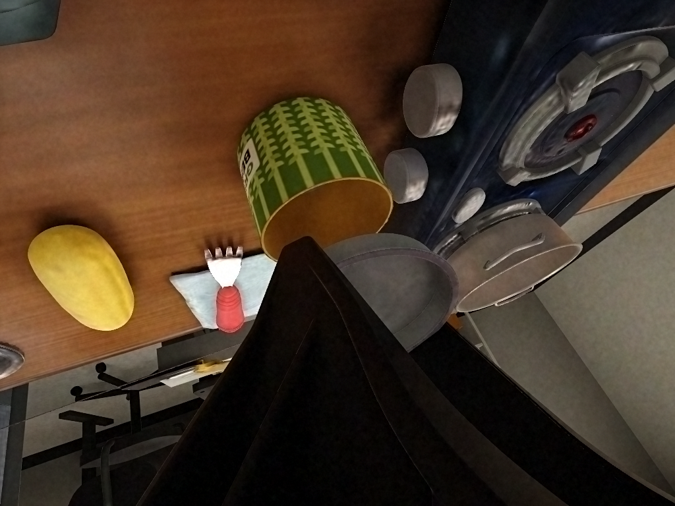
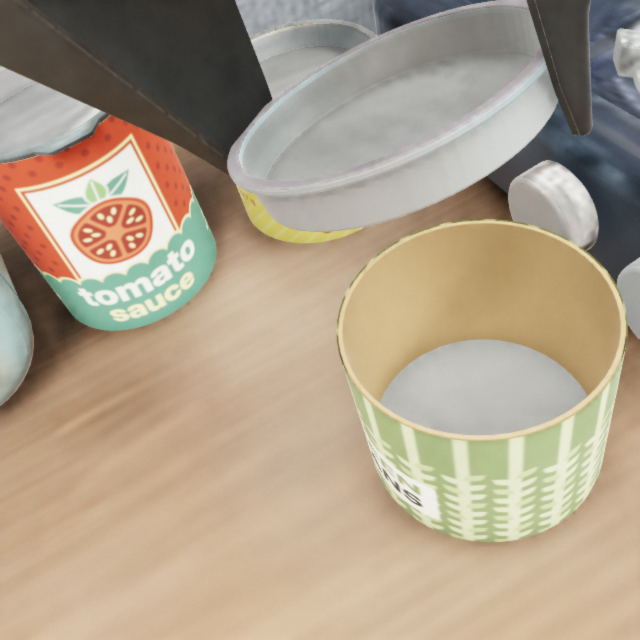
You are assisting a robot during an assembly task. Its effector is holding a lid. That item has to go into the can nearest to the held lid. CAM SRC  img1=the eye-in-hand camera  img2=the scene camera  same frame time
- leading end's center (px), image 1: (360, 298)
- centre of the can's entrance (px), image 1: (329, 227)
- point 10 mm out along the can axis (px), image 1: (336, 245)
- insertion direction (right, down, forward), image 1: [-0.34, -0.82, 0.47]
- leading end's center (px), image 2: (401, 138)
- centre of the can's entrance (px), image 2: (474, 316)
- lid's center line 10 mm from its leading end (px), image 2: (382, 91)
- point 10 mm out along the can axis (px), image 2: (473, 286)
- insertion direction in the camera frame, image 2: [0.20, 0.63, 0.75]
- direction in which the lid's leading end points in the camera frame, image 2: [0.42, 0.73, 0.54]
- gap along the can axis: 42 mm
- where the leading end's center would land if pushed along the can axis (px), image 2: (421, 285)
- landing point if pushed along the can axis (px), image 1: (322, 208)
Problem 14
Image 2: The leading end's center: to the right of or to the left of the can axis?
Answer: left
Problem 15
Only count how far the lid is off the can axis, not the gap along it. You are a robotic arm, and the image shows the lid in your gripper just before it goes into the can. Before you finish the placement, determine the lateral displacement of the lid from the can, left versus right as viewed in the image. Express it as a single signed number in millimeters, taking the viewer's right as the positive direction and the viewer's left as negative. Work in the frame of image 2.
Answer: -11 mm
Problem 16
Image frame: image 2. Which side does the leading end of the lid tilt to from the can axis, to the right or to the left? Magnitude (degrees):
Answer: right, 14.0°
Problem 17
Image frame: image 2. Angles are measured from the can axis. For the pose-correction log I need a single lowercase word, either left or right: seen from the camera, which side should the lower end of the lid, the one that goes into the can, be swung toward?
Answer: left
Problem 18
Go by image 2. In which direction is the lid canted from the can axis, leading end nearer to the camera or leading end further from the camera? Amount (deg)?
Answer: nearer, 11.9°
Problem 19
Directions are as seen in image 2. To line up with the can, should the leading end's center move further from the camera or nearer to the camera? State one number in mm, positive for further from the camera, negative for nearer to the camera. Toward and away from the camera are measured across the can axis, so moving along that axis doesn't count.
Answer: -11
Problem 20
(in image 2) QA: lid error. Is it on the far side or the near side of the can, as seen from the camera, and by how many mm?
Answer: Far side, 11 mm
